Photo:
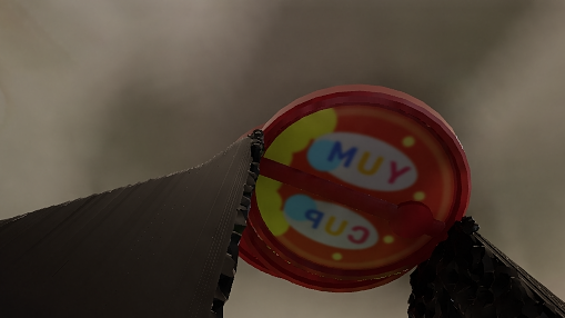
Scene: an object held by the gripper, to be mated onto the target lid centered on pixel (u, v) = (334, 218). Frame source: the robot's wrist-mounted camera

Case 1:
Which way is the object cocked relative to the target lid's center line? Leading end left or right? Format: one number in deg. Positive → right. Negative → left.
0.0
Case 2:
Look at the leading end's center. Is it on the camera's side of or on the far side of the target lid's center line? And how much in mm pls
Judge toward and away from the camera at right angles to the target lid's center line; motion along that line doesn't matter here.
camera's side, 10 mm
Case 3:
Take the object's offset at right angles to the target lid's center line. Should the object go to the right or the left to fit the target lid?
It should go to the left.
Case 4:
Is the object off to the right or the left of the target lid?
It's off to the right.
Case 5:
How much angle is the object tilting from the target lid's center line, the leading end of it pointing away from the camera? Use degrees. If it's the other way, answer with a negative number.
-1.1
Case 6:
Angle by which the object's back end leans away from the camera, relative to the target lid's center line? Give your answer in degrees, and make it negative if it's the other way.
1.1
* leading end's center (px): (350, 189)
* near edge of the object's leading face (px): (352, 84)
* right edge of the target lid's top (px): (442, 220)
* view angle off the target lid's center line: 34.9°
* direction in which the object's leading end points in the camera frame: [0.16, -0.55, 0.82]
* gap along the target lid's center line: 2 mm
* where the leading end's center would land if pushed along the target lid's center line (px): (350, 184)
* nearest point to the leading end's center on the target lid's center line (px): (334, 224)
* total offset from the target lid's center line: 11 mm
